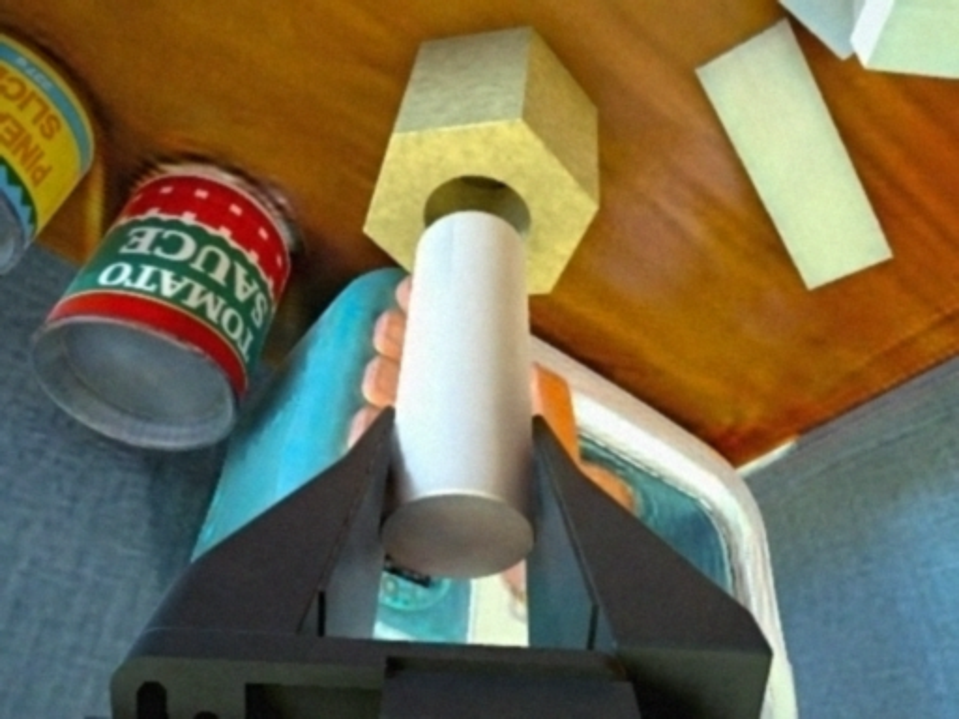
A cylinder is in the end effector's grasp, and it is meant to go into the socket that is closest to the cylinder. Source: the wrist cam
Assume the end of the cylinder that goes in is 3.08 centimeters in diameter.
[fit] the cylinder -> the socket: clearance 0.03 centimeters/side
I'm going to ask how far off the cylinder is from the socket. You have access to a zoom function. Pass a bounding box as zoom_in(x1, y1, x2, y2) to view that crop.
zoom_in(200, 40, 770, 610)
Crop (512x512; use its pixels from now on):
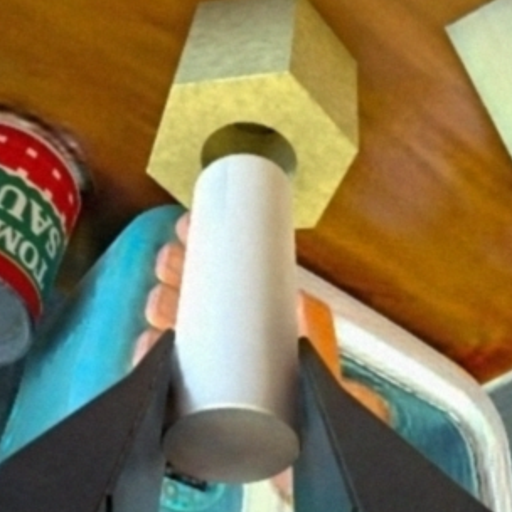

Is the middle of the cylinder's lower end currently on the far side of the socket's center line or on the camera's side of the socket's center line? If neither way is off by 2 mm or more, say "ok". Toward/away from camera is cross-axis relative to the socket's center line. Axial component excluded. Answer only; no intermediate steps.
ok

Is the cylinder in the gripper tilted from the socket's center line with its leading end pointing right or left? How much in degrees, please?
Left, 5 deg

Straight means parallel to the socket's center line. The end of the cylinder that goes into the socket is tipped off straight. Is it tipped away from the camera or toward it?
away

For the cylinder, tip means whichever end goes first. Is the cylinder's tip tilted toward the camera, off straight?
No.
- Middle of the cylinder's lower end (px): (243, 194)
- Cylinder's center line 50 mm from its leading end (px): (241, 311)
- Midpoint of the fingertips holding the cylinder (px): (239, 355)
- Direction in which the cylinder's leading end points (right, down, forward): [0.01, -0.69, 0.72]
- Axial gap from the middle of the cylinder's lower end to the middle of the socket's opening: 16.4 mm
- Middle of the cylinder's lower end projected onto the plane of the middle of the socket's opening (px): (248, 162)
